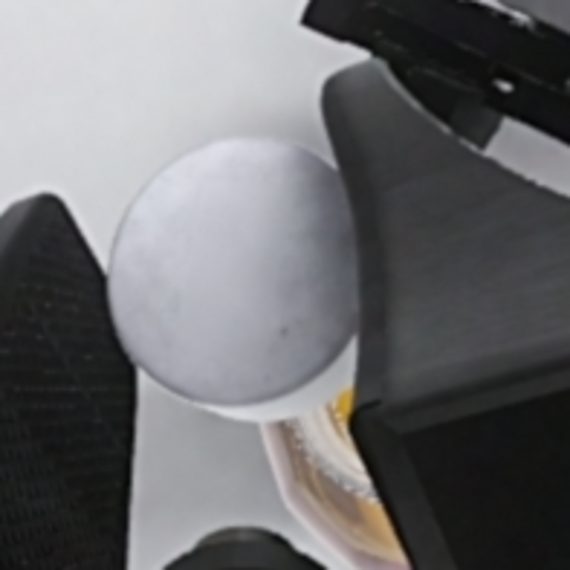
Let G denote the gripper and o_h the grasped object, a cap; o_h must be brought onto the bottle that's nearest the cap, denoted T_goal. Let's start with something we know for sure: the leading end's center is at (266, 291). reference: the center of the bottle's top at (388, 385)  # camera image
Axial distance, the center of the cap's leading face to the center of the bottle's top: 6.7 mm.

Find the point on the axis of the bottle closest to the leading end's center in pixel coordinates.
(378, 382)
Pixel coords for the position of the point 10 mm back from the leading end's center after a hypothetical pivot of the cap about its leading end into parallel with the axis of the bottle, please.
(242, 279)
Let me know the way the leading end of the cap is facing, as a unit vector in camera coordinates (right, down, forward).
[0.37, 0.24, 0.90]
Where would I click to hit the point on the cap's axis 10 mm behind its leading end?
(239, 270)
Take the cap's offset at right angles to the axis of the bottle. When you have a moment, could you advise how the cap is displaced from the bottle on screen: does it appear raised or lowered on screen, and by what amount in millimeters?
Raised, 10.7 mm
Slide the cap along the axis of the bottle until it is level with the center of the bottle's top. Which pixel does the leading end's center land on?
(280, 298)
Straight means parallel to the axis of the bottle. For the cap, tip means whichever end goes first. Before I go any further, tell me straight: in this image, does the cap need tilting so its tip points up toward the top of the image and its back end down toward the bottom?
Yes
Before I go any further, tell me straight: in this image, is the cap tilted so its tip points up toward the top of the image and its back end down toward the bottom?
No
